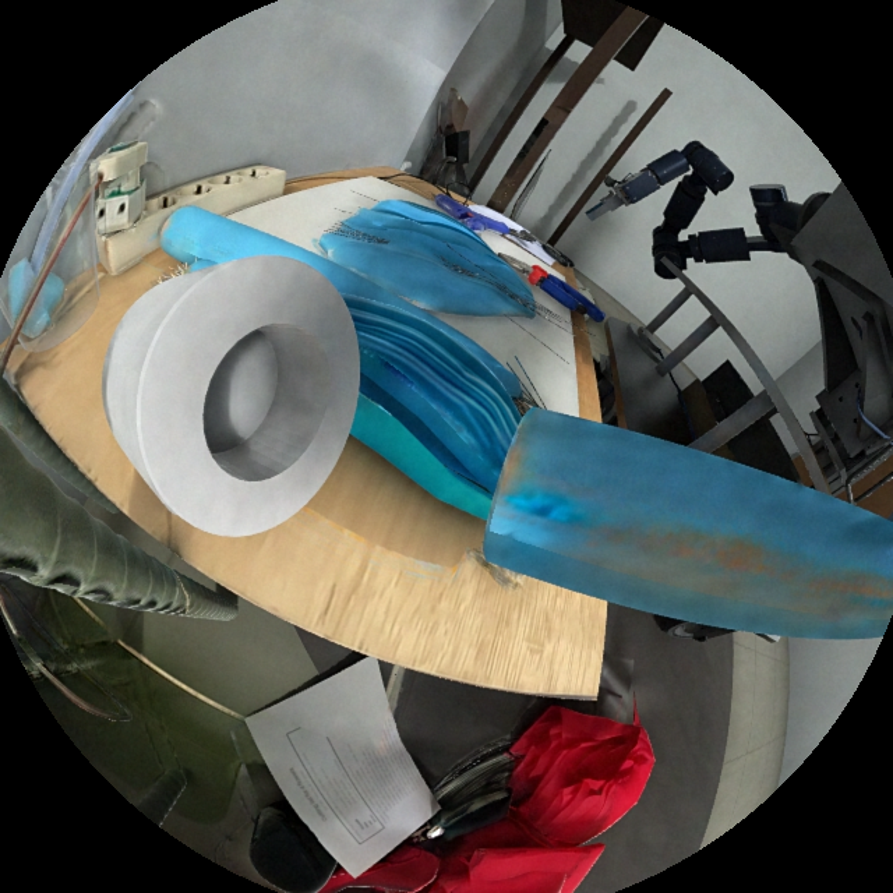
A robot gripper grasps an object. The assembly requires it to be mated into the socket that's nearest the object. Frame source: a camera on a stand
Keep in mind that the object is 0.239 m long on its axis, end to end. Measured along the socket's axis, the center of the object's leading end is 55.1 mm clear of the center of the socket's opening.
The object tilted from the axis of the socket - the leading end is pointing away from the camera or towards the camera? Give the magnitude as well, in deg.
Away, 1°
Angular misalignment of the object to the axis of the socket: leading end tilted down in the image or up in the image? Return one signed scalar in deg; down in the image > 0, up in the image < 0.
1
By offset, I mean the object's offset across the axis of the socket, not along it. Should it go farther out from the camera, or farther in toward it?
Farther in toward the camera, 21.3 mm.
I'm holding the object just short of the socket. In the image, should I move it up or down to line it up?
up
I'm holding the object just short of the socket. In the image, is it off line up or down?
down
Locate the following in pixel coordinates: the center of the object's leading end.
(509, 482)
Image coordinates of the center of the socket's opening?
(275, 403)
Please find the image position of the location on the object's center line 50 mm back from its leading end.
(704, 535)
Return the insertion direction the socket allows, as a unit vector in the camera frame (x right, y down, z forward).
[-0.91, -0.27, 0.32]
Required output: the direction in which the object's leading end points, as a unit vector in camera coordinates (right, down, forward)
[-0.91, -0.25, 0.33]
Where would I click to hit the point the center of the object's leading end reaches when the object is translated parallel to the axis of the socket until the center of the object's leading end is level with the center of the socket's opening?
(325, 424)
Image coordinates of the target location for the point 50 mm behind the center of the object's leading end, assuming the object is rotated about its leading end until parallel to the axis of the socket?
(702, 538)
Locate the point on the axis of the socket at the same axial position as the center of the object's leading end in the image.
(497, 471)
